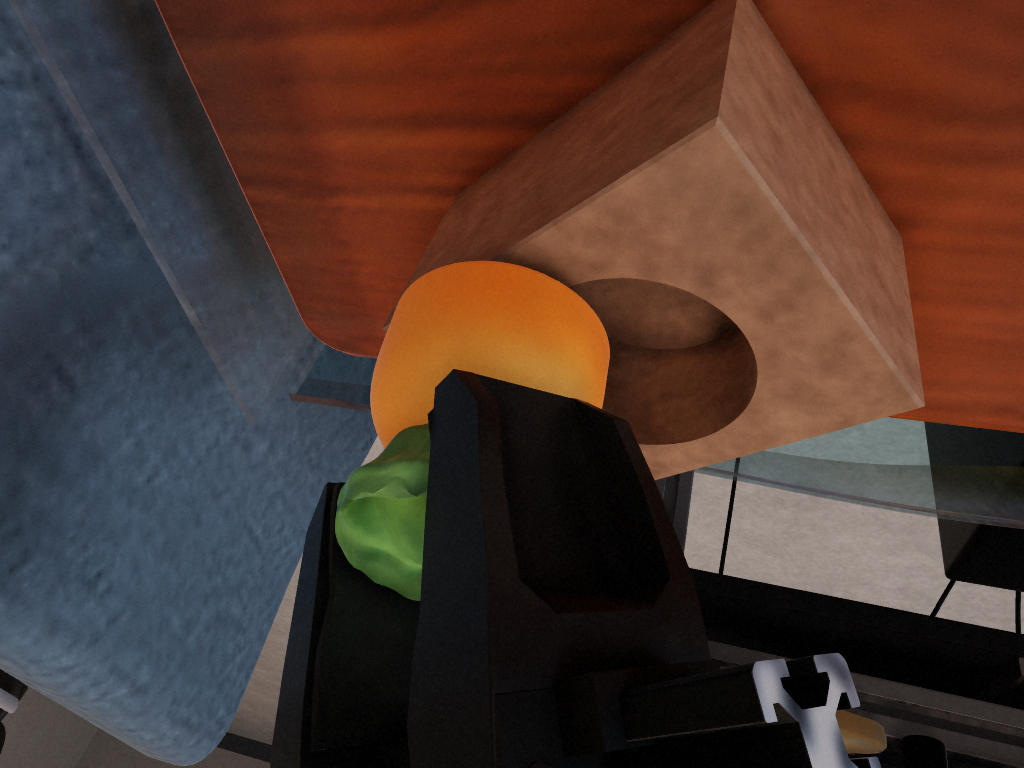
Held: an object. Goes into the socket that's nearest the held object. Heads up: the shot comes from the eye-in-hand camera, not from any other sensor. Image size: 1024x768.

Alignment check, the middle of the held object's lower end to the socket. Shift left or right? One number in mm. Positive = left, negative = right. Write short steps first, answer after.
Leading end at (502, 339), socket at (632, 370)
Gap along the axis ≈ 4.9 mm
Pushed straight in, it lands at (509, 320)
Its miss has a component of 132.5 px left
Scale that way ≈ 5.7 px/mm
Offset = 132.5 / 5.7 = 23.2 mm
Answer: -23.2

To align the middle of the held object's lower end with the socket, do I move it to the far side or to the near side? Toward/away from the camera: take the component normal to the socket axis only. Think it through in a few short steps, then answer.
Leading end at (502, 339), socket at (632, 370)
Gap along the axis ≈ 4.9 mm
Pushed straight in, it lands at (509, 320)
Its miss has a component of 13.2 px to the near side
Scale that way ≈ 3.93 px/mm
Offset = 13.2 / 3.93 = 3.4 mm
Answer: Far side

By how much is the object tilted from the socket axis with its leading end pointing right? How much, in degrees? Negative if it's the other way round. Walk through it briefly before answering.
Leading end at (502, 339)
10 mm back along its center line: (490, 383)
If it were straight, that would be at (485, 382)
The difference has a component of 5.4 px right
At about 6.16 px/mm, that's 5.4 / 6.16 = 0.9 mm
Its tail end leans asin(0.9 / 10) = 5° that way, so its leading end points left
Answer: -5

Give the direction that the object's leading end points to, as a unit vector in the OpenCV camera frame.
[0.18, -0.75, 0.64]

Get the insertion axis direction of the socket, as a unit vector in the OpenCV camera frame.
[0.26, -0.73, 0.63]
